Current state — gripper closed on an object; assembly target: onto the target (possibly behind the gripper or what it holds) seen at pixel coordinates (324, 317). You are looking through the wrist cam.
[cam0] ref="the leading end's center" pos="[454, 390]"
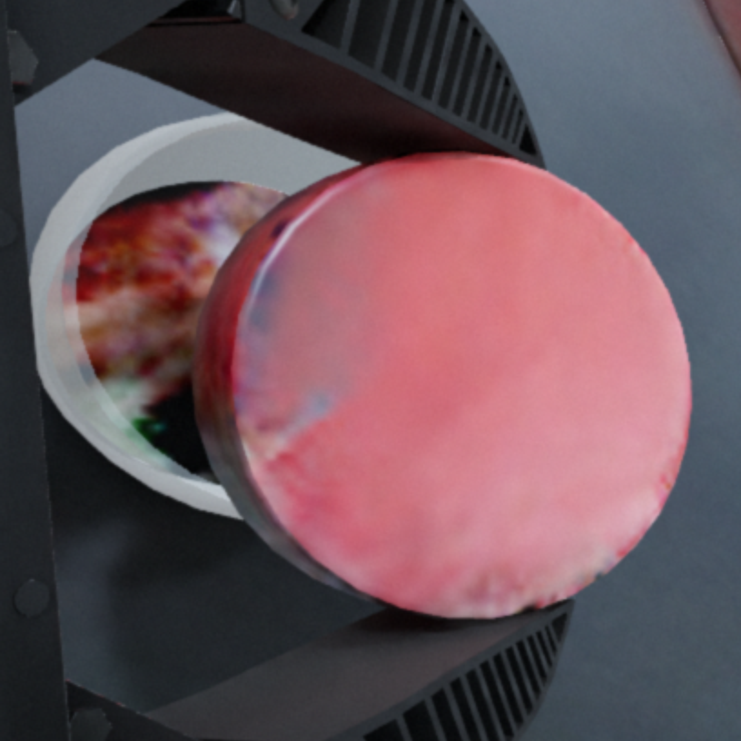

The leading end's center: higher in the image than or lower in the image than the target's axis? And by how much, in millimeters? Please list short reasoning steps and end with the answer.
Leading end at [454, 390], target at [324, 317]
Gap along the axis ≈ 9.7 mm
Pushed straight on, it lands at [436, 390]
Its miss has a component of 71.0 px down in the image
Scale that way ≈ 6.21 px/mm
Offset = 71.0 / 6.21 = 11.4 mm
=> Lower, 11.4 mm
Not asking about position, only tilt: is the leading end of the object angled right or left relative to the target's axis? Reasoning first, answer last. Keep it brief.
Leading end at [454, 390]
10 mm back along its center line: [483, 390]
If it were straight, that would be at [475, 390]
The difference has a component of 9.0 px right
At about 6.75 px/mm, that's 9.0 / 6.75 = 1.3 mm
Its back end leans asin(1.3 / 10) = 7° that way, so its leading end points left
=> Left
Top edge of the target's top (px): [311, 108]
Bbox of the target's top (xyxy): [62, 106, 525, 514]
